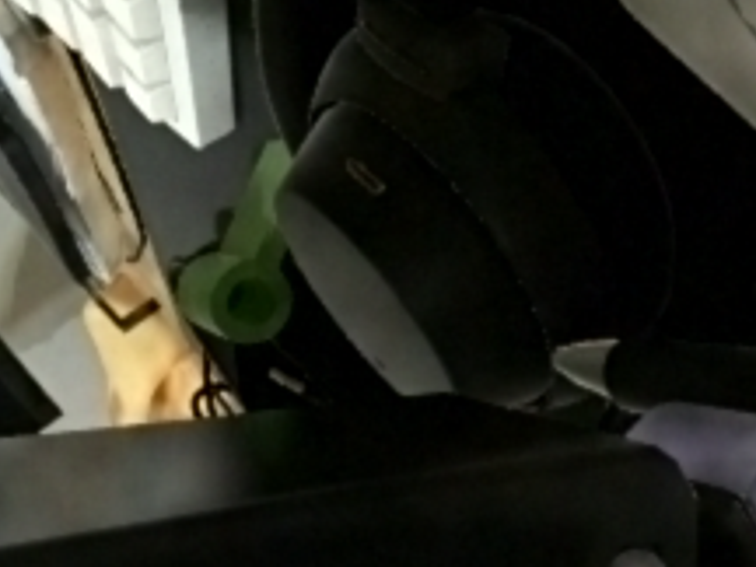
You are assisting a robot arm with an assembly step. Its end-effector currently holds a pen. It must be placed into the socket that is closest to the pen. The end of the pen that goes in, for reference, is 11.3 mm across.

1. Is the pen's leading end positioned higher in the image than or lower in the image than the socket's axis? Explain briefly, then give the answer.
Leading end at [561, 359], socket at [252, 302]
Gap along the axis ≈ 155.0 mm
Pushed straight in, it lands at [257, 280]
Its miss has a component of 22.1 px toward the top of the picture
Scale that way ≈ 3.42 px/mm
Offset = 22.1 / 3.42 = 6.5 mm
Final answer: Higher

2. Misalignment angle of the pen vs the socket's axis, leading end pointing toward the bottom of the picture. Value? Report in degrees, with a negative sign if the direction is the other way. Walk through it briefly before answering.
Leading end at [561, 359]
30 mm back along its center line: [691, 380]
If it were straight, that would be at [690, 392]
The difference has a component of 11.3 px toward the top of the picture
At about 7.4 px/mm, that's 11.3 / 7.4 = 1.5 mm
Its rear end leans asin(1.5 / 30) = 3° that way, so its leading end points toward the bottom of the picture
Final answer: 3
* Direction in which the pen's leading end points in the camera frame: [-0.58, 0.04, 0.81]
